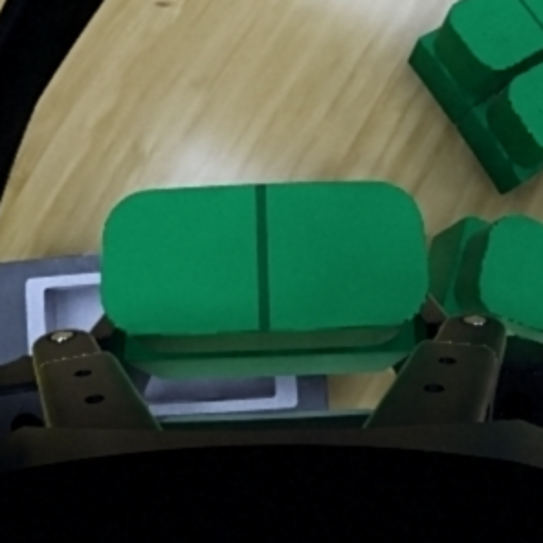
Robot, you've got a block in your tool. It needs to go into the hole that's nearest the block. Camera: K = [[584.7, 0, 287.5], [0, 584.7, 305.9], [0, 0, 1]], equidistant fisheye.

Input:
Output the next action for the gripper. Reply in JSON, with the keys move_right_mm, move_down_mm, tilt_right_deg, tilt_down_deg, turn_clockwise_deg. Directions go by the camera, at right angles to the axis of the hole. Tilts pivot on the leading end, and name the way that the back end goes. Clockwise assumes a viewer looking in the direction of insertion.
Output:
{"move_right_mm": -33.6, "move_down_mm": 6.3, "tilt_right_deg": 1, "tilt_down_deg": 10, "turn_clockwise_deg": -2}
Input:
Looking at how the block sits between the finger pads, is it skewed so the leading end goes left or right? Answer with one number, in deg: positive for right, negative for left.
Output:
1
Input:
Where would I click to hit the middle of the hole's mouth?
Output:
[154, 341]
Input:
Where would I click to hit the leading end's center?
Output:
[270, 319]
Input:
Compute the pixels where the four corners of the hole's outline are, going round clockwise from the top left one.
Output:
[43, 287], [267, 270], [276, 397], [50, 408]
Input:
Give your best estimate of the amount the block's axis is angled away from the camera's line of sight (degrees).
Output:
12
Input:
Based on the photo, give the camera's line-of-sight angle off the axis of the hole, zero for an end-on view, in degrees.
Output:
12
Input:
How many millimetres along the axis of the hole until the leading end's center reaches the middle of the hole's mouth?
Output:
Hard to tell when looking along the axis: probably 0 to 15 mm. A look from the side would settle it.
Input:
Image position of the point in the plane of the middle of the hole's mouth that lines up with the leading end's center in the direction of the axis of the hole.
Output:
[270, 320]
